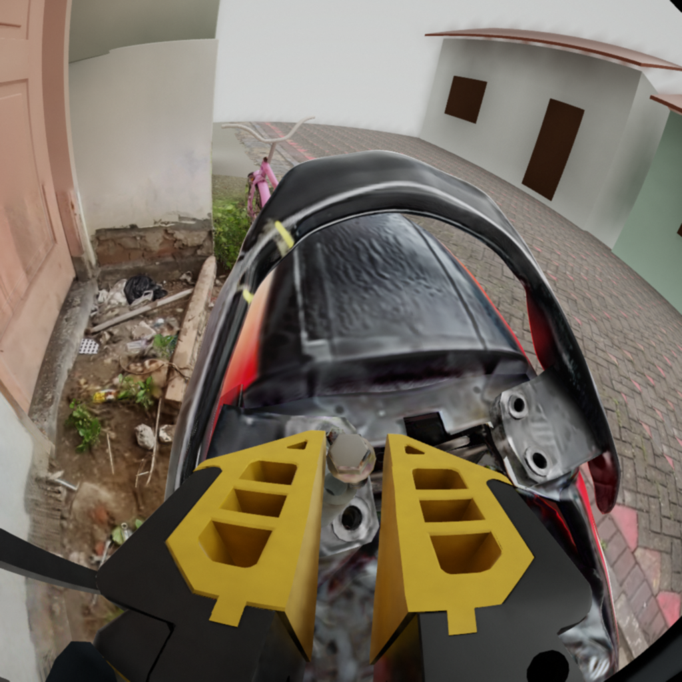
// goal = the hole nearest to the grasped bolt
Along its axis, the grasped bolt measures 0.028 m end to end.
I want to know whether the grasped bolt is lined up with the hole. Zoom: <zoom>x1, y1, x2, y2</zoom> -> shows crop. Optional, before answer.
<zoom>290, 400, 410, 520</zoom>
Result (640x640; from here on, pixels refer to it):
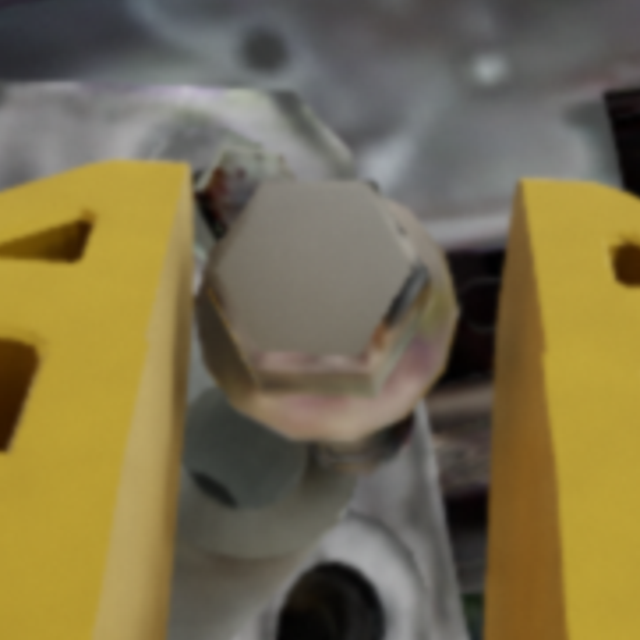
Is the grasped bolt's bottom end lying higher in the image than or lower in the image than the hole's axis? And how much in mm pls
Higher, 1.2 mm
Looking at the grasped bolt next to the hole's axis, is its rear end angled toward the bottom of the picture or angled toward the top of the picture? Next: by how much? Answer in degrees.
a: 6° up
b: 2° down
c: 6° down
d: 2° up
c
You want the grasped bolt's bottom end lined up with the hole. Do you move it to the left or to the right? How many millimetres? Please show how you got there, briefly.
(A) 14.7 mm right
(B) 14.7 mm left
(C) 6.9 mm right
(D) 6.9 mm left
Bottom at (359, 425), hole at (242, 444)
Gap along the axis ≈ 1.9 mm
Pushed straight in, it lands at (350, 436)
Its miss has a component of 108.1 px to the right
Scale that way ≈ 15.57 px/mm
Offset = 108.1 / 15.57 = 6.9 mm
Answer: D
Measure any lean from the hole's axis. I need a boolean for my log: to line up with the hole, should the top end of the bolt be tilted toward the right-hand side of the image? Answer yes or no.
yes
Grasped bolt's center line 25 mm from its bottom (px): (322, 292)
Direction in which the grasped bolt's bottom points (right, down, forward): [0.12, 0.63, 0.77]
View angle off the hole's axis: 25°
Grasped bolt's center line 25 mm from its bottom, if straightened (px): (497, 244)
